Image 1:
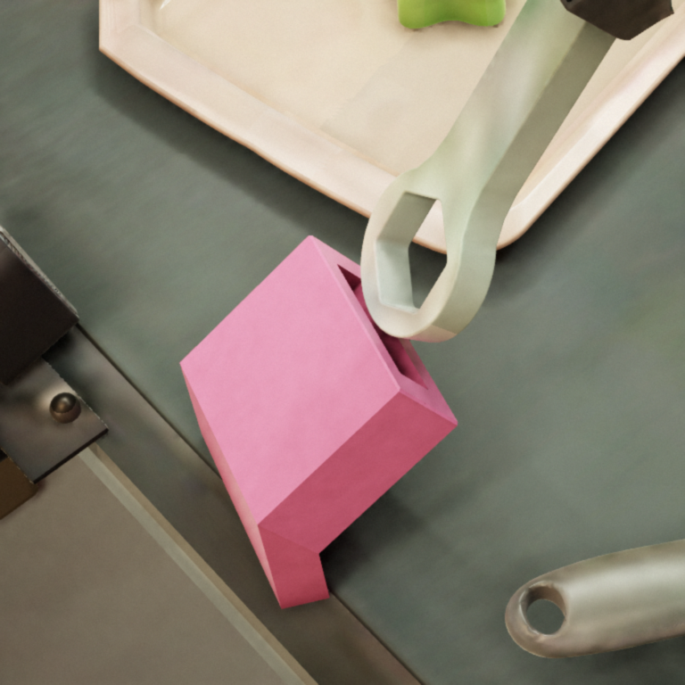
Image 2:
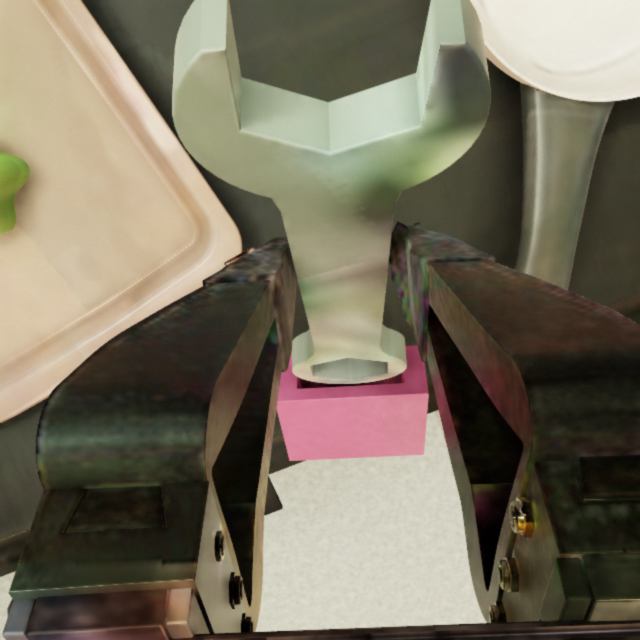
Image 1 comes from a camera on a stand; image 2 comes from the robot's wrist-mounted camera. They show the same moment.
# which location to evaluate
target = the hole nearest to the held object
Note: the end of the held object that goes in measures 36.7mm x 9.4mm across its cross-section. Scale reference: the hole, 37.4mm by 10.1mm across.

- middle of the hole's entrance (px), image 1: (381, 325)
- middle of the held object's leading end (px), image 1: (387, 319)
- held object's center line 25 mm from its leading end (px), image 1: (441, 231)
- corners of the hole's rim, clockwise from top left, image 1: (336, 263), (363, 280), (428, 390), (400, 373)
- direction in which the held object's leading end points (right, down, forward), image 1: [-0.45, 0.74, 0.50]
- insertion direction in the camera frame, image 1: [-0.69, 0.67, 0.27]
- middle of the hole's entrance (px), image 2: (350, 374)
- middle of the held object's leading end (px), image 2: (349, 370)
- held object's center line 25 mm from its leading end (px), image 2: (348, 350)
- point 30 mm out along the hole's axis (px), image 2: (345, 320)
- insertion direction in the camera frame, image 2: [0.08, 0.63, 0.77]
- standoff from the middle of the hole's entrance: 2.0 mm
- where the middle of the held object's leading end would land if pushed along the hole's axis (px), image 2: (350, 374)
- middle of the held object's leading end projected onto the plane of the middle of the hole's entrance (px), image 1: (381, 325)
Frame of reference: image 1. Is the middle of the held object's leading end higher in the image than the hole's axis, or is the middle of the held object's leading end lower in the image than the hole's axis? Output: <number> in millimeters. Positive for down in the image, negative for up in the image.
-0.1
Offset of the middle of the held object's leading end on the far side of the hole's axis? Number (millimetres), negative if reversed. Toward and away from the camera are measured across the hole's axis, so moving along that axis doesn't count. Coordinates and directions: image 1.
-0.1
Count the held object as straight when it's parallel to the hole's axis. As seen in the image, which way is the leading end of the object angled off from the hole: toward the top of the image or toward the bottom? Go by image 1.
bottom
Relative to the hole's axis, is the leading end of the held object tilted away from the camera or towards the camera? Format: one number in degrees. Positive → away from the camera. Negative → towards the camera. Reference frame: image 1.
+15.5
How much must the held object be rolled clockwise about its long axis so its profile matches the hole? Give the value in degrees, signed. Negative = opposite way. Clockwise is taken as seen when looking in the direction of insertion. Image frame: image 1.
-0.2
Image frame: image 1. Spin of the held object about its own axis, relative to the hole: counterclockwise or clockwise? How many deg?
0.2° clockwise
